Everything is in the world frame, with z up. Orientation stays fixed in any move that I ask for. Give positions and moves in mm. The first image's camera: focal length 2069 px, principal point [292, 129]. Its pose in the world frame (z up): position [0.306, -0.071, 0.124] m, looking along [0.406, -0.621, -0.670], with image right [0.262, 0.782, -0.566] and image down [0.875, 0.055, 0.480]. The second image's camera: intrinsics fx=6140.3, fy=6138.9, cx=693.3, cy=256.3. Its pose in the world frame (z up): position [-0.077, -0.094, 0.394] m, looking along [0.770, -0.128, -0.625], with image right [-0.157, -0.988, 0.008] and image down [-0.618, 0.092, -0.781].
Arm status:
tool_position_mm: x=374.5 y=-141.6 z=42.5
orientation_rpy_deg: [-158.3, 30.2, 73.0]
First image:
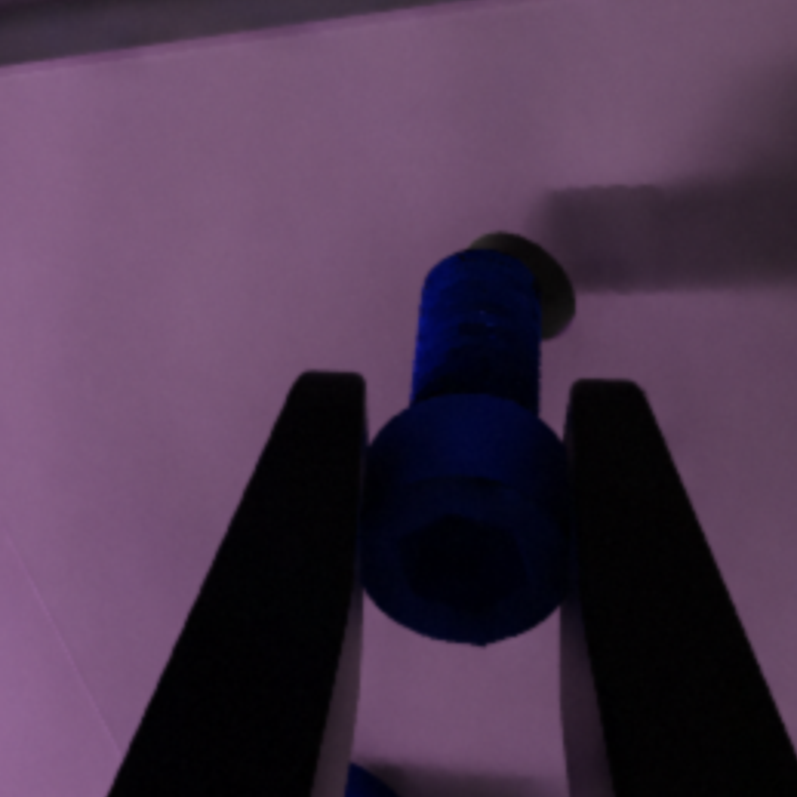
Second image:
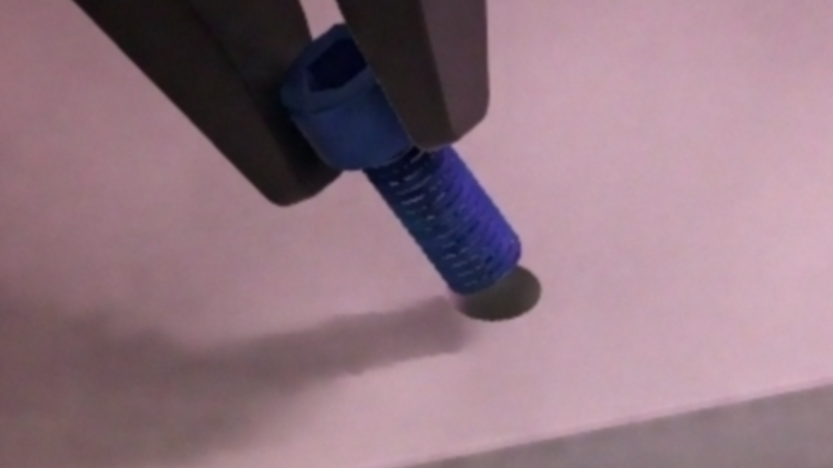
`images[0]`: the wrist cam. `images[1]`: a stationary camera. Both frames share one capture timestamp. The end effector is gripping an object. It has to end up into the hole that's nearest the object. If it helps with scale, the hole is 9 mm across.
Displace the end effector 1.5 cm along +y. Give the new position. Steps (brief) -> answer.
Now at x=374.5 y=-141.6 z=42.5
Move by x=0.0 y=15.0 z=0.0
x: 374.5 + 0.0 = 374.5
y: -141.6 + 15.0 = -126.6
z: 42.5 + 0.0 = 42.5
So: x=374.5 y=-126.6 z=42.5

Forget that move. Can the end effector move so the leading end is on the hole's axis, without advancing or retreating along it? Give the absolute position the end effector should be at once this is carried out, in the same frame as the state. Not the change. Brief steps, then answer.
Now at x=374.5 y=-141.6 z=42.5
Move by x=3.2 y=-1.1 z=0.0
x: 374.5 + 3.2 = 377.7
y: -141.6 - 1.1 = -142.7
z: 42.5 + 0.0 = 42.5
So: x=377.7 y=-142.7 z=42.5

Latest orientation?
[-158.3, 30.2, 73.0]
